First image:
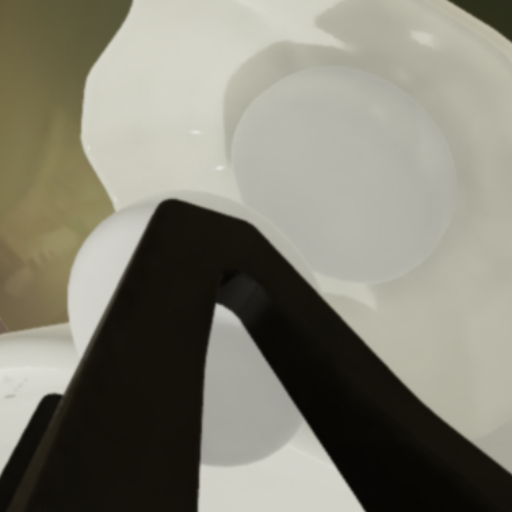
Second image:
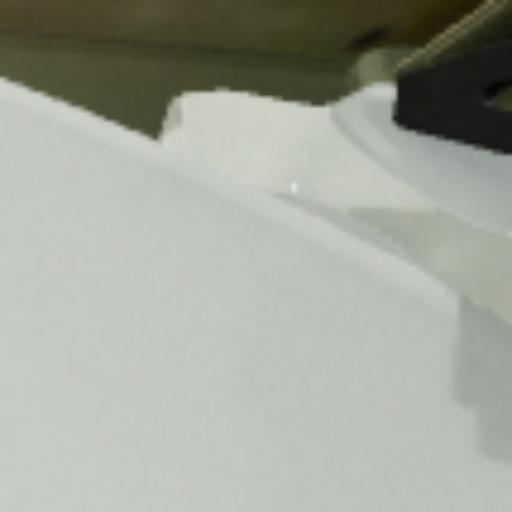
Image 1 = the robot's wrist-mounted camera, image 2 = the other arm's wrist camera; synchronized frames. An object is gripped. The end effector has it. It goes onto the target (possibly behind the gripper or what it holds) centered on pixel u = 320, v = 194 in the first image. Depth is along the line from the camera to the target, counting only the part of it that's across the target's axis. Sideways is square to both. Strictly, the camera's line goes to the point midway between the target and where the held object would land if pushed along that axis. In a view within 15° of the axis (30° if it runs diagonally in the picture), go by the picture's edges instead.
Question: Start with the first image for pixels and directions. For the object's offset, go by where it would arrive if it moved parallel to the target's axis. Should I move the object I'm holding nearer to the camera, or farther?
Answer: I should move it nearer.
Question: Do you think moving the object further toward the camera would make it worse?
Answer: No
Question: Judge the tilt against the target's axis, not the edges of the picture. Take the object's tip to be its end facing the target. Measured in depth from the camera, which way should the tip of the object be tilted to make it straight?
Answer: Toward the camera
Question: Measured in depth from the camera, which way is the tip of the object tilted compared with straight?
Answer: Away from the camera
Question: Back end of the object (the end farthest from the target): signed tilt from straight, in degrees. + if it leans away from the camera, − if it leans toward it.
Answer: -16°
